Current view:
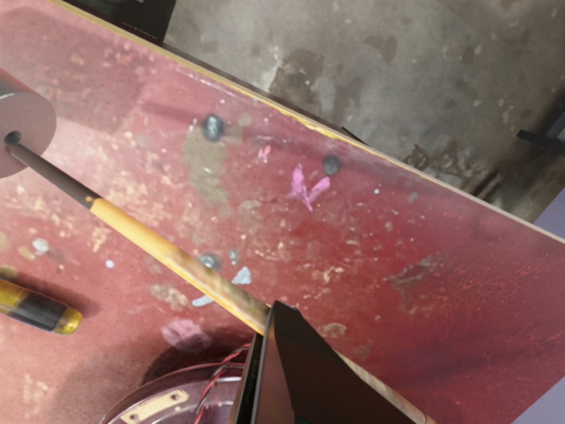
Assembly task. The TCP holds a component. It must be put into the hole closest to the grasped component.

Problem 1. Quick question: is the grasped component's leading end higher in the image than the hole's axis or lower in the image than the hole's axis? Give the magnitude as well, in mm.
3.1 mm lower

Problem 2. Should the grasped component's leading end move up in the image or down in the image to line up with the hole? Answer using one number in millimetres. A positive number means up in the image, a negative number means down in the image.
3.1

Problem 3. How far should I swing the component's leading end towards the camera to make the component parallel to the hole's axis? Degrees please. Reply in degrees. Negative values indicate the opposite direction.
7

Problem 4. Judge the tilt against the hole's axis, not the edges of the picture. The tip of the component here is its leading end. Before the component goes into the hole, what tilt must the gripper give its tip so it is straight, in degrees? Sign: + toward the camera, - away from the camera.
+7°
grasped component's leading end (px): (14, 147)
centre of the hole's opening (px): (13, 138)
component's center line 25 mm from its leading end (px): (54, 175)
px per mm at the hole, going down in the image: 2.2
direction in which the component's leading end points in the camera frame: [-0.83, -0.54, 0.10]
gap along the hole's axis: 3.8 mm
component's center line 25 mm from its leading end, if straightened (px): (58, 177)
